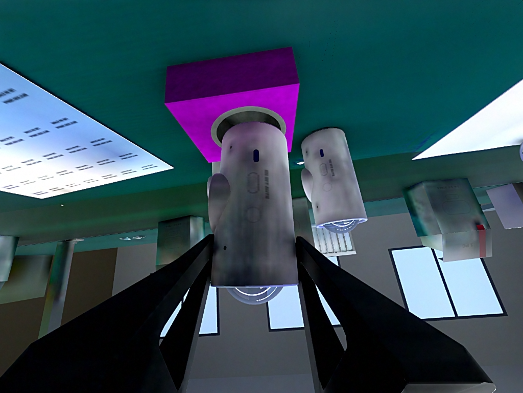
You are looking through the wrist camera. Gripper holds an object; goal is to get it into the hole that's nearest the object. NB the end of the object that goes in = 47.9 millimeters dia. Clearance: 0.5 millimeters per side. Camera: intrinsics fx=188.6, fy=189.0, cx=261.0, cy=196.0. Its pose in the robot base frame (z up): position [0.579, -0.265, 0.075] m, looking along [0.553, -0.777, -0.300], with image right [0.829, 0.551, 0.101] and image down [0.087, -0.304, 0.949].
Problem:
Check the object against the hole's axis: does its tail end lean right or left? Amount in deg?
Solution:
5 degrees left
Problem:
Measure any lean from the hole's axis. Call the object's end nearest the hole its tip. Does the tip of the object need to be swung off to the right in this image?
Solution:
No.
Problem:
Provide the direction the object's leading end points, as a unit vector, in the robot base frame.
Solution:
[0.12, -0.03, -0.99]
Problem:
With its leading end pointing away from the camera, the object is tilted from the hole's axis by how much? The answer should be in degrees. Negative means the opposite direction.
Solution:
6
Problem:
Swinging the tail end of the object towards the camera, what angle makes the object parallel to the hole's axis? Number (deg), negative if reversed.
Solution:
-6
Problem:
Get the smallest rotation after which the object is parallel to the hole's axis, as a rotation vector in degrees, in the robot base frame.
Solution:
[2, 7, 0]
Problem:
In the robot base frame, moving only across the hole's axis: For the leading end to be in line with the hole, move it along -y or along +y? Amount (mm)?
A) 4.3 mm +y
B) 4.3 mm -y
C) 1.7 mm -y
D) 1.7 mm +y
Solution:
C
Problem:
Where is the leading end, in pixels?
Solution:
(254, 144)
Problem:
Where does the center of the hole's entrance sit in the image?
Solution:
(249, 134)
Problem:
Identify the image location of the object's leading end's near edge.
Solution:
(252, 120)
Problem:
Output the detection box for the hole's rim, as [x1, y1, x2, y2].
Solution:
[216, 110, 280, 151]
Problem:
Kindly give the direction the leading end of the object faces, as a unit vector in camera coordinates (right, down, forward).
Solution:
[-0.02, -0.92, 0.39]
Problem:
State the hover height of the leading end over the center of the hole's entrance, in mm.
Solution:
8.8
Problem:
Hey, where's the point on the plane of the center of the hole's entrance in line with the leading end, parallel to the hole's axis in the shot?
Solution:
(253, 134)
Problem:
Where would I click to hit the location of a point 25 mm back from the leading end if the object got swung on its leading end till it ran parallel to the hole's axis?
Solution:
(257, 174)
